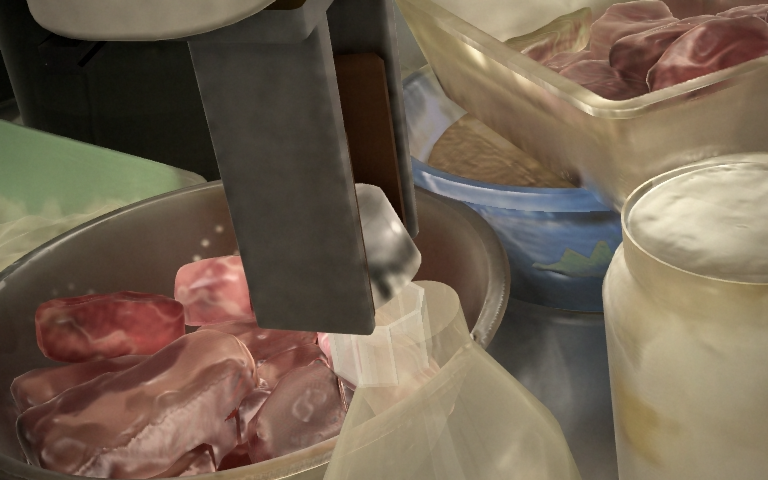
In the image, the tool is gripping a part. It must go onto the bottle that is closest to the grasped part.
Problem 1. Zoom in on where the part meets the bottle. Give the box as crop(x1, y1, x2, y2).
crop(250, 210, 440, 400)
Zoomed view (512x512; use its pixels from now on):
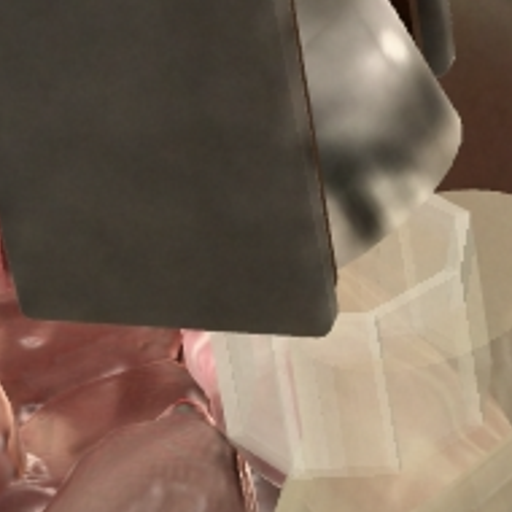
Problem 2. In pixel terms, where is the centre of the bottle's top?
(335, 248)
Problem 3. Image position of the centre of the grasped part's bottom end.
(309, 204)
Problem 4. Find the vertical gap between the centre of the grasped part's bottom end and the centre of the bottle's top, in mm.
7
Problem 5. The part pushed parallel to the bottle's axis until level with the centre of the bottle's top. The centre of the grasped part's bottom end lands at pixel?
(319, 267)
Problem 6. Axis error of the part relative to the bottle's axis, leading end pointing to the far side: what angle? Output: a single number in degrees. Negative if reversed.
-7
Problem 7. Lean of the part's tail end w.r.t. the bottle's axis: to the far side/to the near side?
Far side
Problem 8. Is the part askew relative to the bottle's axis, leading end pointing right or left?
Right
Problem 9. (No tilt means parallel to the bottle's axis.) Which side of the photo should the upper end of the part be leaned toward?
The right.
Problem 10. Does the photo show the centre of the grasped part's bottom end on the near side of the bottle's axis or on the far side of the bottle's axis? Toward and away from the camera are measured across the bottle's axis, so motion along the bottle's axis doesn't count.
Near side
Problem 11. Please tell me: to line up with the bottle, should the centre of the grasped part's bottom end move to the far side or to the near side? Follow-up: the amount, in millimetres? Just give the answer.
3 mm to the far side
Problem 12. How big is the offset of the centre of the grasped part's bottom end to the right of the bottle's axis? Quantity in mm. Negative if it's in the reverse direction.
-2
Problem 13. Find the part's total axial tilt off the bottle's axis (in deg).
22
